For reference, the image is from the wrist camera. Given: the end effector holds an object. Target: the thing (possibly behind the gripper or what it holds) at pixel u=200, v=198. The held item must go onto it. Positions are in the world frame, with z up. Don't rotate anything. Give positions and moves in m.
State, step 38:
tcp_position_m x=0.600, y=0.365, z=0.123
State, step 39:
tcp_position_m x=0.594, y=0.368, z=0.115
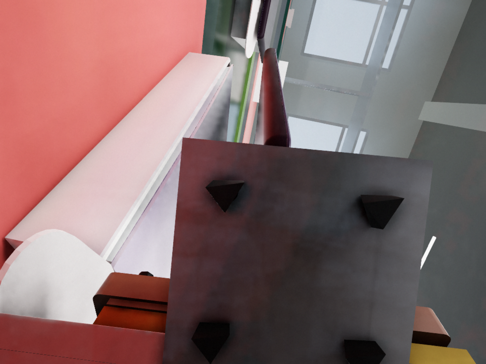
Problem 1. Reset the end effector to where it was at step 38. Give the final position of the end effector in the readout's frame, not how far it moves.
x=0.600, y=0.365, z=0.123
